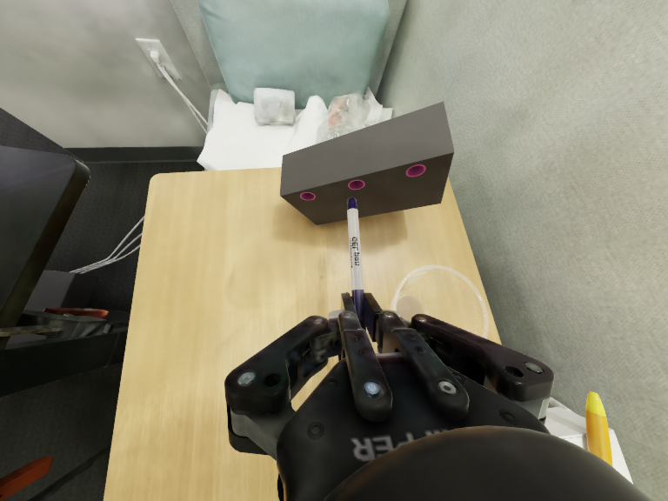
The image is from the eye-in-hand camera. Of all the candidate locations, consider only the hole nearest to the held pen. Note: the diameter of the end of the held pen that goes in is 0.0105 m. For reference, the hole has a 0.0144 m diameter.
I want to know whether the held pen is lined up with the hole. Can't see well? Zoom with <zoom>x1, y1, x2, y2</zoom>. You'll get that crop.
<zoom>300, 160, 400, 260</zoom>
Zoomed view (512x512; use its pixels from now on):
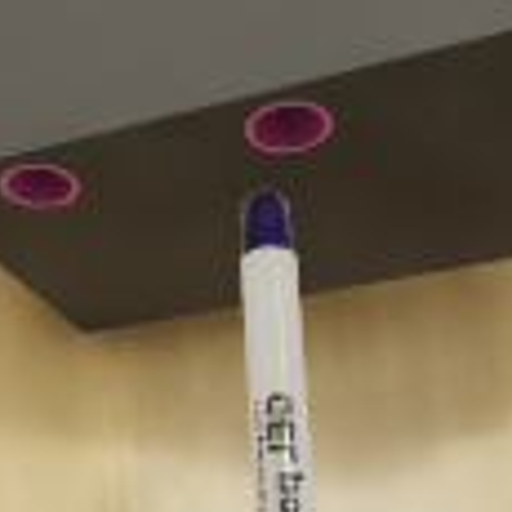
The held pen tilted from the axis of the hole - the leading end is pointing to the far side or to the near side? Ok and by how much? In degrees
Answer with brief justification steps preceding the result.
If it were straight, the held pen would be seen about 60° from end-on
It's seen about 58° from end-on
Its tail end leans 60 - 58 = 2° to the near side, so its leading end points to the far side
Final answer: 2° to the far side
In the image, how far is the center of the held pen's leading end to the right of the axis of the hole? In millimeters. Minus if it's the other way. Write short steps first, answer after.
Leading end at [264, 194], hole at [288, 127]
Gap along the axis ≈ 13.8 mm
Pushed straight in, it lands at [261, 132]
Its miss has a component of 27.1 px left
Scale that way ≈ 5.09 px/mm
Offset = 27.1 / 5.09 = 5.3 mm
Final answer: -5.3
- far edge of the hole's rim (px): [289, 148]
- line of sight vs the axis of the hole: 56°
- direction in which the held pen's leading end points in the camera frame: [-0.02, -0.95, 0.30]
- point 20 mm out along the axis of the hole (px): [293, 218]
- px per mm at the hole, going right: 5.1
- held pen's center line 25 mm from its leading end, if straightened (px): [269, 313]
